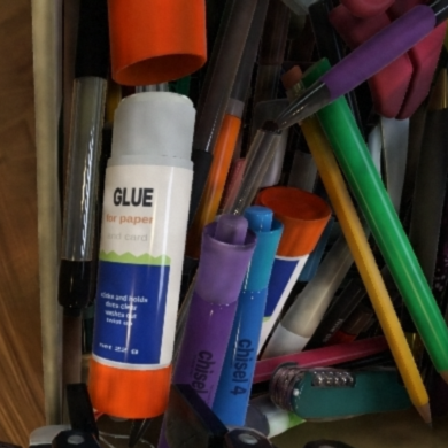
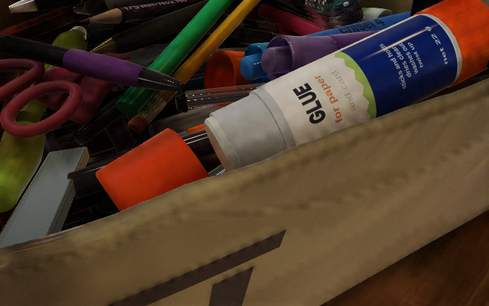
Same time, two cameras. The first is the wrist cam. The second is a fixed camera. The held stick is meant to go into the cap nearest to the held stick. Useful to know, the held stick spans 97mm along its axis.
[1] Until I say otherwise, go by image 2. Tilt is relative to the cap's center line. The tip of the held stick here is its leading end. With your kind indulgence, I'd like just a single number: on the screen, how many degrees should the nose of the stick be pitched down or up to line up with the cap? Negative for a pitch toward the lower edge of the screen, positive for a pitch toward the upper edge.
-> -7°
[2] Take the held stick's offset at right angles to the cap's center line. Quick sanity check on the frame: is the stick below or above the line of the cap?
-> Below
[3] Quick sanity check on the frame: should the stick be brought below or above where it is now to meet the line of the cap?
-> Above
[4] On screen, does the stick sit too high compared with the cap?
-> No
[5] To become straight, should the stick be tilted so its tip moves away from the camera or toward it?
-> It should be tilted so its tip moves toward the camera.
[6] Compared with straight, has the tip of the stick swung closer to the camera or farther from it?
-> farther
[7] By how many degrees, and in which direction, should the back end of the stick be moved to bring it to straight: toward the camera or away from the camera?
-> 6°, away from the camera
